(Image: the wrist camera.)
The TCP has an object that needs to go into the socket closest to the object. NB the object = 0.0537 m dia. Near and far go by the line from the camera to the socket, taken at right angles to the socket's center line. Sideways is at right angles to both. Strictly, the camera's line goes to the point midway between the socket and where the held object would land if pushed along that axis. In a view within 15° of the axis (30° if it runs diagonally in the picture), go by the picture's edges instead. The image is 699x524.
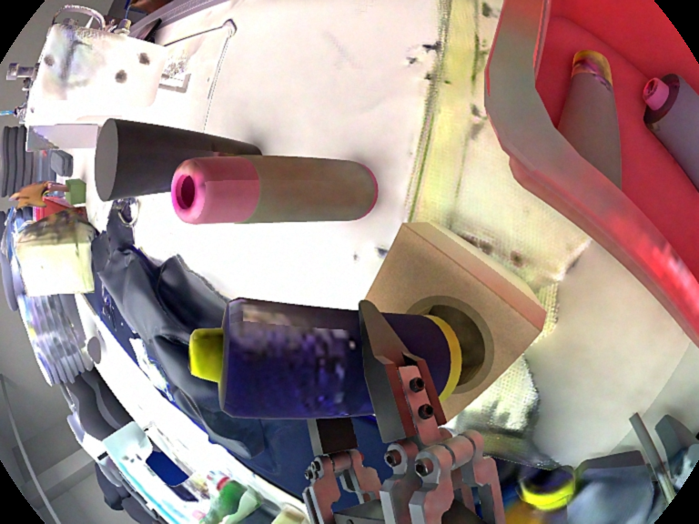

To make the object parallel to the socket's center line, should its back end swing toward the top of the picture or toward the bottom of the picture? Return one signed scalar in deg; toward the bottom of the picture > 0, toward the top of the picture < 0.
24
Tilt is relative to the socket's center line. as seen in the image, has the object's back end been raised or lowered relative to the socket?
it's been raised.
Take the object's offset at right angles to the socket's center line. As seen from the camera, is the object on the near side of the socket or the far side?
far
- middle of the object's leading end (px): (424, 361)
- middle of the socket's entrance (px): (442, 347)
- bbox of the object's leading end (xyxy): [394, 315, 461, 406]
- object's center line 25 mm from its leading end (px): (391, 362)
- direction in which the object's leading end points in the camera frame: [0.86, 0.19, 0.48]
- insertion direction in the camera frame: [0.69, -0.12, 0.72]
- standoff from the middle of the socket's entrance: 15 mm
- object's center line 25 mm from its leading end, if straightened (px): (400, 379)
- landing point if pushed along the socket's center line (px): (436, 351)
